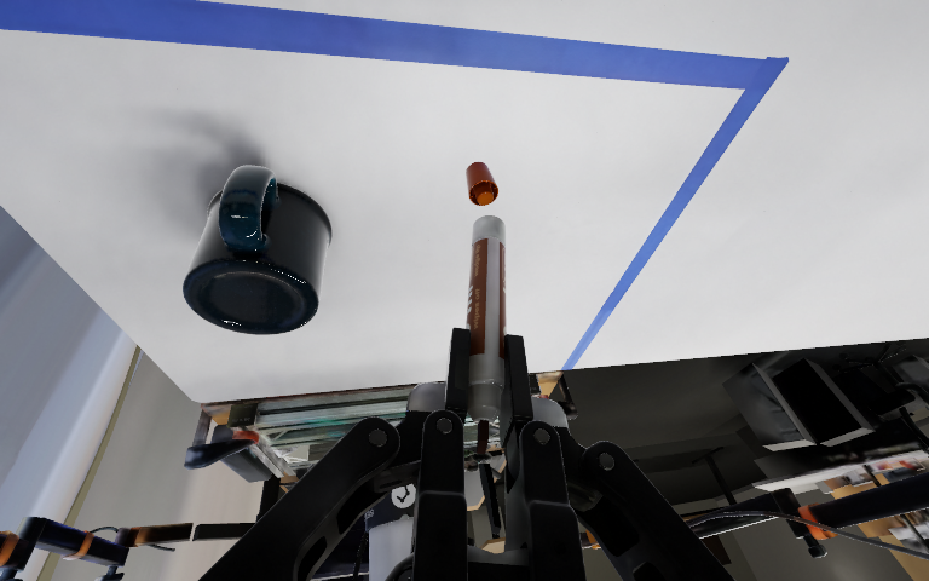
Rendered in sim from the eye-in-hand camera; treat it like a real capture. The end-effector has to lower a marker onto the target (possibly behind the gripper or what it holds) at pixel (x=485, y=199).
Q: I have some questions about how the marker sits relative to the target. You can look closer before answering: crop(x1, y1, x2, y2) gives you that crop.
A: crop(420, 140, 570, 290)
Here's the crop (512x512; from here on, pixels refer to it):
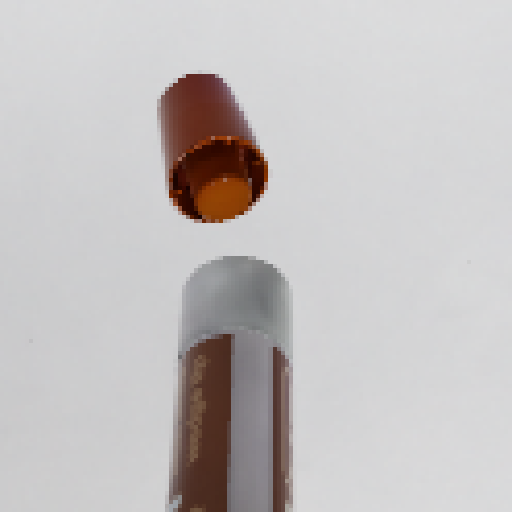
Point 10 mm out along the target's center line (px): (235,236)
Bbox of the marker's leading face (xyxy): [180, 254, 293, 341]
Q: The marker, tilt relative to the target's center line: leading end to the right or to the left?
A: Right
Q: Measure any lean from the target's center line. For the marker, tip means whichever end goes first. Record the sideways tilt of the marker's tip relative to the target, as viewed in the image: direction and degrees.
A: Right, 12°
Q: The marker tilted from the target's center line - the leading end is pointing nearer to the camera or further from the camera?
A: Further
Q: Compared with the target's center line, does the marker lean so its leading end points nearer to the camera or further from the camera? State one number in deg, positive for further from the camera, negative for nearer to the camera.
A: 4
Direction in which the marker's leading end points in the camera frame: [0.06, -0.77, 0.64]
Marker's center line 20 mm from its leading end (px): (234,390)
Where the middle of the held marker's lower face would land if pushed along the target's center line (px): (202,185)
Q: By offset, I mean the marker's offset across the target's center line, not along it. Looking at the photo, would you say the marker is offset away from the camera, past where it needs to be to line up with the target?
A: No
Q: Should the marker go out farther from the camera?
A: Yes
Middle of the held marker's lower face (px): (236,299)
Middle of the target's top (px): (224,199)
